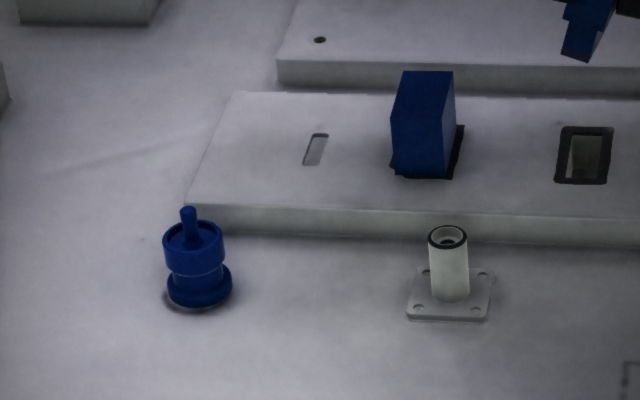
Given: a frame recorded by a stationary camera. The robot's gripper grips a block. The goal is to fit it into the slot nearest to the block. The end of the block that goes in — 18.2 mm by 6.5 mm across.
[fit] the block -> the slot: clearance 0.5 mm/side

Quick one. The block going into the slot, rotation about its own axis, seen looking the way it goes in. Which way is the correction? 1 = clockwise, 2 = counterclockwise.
2

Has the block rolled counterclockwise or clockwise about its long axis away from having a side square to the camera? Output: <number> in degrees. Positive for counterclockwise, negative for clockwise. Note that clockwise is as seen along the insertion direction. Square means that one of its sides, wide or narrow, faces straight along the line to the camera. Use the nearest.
-6.4

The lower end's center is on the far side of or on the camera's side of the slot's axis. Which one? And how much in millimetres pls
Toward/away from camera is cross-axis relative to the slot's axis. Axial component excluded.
Camera's side, 0.2 mm

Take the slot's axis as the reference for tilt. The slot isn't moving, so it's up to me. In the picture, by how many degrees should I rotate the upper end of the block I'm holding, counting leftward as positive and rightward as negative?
14.2°

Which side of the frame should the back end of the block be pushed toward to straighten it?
Left
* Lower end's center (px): (584, 39)
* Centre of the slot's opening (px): (584, 154)
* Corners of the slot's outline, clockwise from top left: (571, 131), (603, 132), (597, 179), (564, 177)
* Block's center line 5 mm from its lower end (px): (589, 20)
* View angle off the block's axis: 58.7°
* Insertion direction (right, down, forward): [0.09, 0.82, 0.57]
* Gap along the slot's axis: 31.2 mm
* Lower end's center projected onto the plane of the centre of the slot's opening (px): (586, 155)
